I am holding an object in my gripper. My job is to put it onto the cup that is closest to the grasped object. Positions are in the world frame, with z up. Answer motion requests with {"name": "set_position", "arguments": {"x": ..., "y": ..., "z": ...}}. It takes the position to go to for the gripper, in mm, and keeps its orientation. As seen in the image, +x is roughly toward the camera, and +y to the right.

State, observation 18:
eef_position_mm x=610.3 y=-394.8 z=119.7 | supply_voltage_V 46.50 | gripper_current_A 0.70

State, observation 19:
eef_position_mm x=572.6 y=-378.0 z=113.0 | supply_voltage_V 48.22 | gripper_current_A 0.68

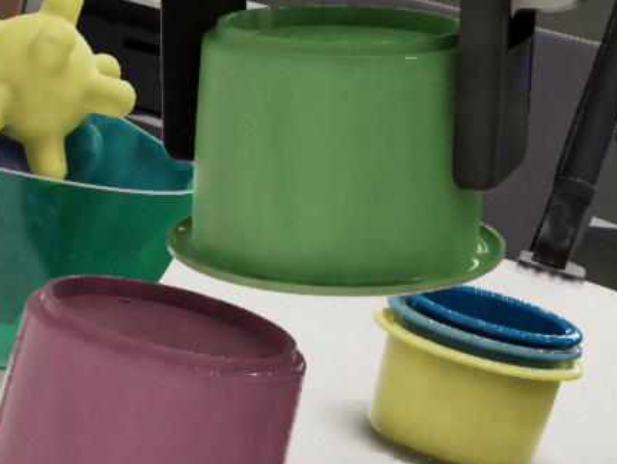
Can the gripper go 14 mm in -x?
{"name": "set_position", "arguments": {"x": 558.6, "y": -378.0, "z": 113.0}}
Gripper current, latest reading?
0.68 A
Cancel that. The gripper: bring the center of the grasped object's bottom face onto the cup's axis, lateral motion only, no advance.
{"name": "set_position", "arguments": {"x": 572.6, "y": -401.4, "z": 113.0}}
